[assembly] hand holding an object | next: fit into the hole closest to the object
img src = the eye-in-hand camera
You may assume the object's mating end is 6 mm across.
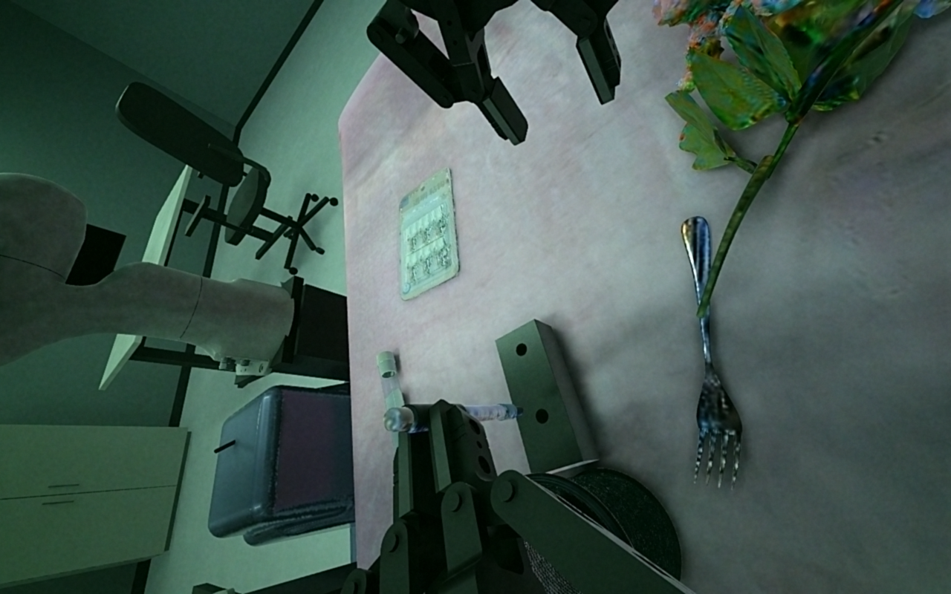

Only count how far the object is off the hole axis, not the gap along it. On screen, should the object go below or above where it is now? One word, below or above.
below
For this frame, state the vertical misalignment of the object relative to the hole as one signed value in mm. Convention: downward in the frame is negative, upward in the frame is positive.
+2.4 mm
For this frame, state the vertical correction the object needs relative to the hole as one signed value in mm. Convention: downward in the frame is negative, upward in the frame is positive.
-2.4 mm
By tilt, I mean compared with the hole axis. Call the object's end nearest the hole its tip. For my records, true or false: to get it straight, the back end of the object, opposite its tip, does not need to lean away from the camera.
False
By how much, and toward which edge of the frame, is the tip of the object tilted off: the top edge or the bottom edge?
3° toward the top edge
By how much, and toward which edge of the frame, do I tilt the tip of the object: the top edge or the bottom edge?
3° toward the bottom edge
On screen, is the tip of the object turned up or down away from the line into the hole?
up
